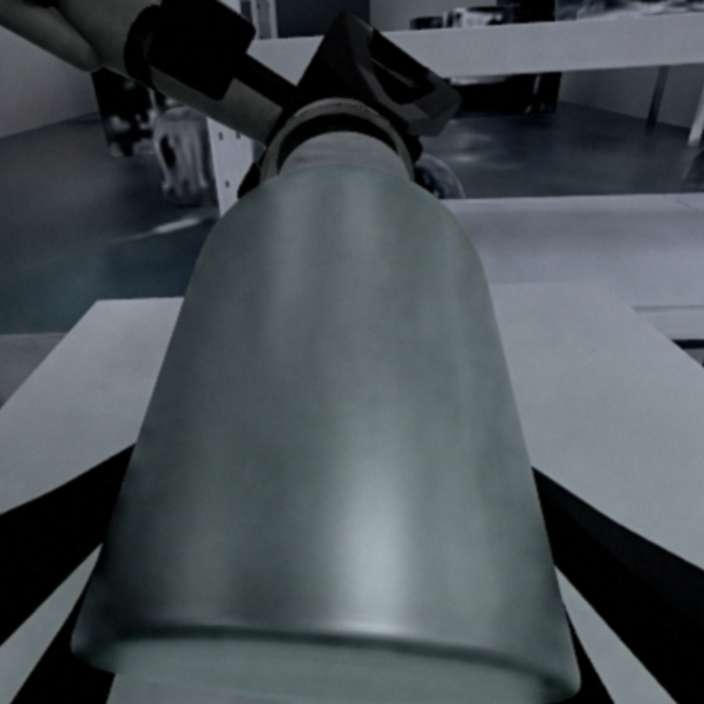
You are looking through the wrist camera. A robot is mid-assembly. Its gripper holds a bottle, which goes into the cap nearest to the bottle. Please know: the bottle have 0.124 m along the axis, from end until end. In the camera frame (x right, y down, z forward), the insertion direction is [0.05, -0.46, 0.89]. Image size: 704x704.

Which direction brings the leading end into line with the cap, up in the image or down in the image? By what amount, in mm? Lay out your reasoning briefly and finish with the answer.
Leading end at [343, 193], cap at [336, 187]
Gap along the axis ≈ 8.7 mm
Pushed straight in, it lands at [343, 186]
Its miss has a component of 1.2 px up in the image
Scale that way ≈ 3.0 px/mm
Offset = 1.2 / 3.0 = 0.4 mm
Final answer: Down, 0.4 mm
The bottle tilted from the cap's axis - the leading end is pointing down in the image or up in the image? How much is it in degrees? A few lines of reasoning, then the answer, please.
Leading end at [343, 193]
50 mm back along its center line: [337, 311]
If it were straight, that would be at [342, 250]
The difference has a component of 65.6 px down in the image
At about 3.82 px/mm, that's 65.6 / 3.82 = 17.2 mm
Its tail end leans asin(17.2 / 50) = 20° that way, so its leading end points up in the image
Final answer: Up, 20°
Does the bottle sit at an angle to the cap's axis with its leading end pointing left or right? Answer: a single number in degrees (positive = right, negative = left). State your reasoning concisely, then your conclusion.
Leading end at [343, 193]
50 mm back along its center line: [337, 311]
If it were straight, that would be at [342, 250]
The difference has a component of 3.5 px left
At about 4.21 px/mm, that's 3.5 / 4.21 = 0.8 mm
Its tail end leans asin(0.8 / 50) = 1° that way, so its leading end points right
Final answer: 1
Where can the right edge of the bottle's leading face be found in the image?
[409, 194]
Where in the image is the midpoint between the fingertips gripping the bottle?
[328, 462]
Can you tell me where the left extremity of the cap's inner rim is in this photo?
[265, 186]
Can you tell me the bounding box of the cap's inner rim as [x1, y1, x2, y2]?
[266, 112, 408, 253]
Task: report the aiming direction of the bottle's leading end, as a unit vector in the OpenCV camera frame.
[0.06, -0.73, 0.68]
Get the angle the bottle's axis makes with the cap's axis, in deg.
20°
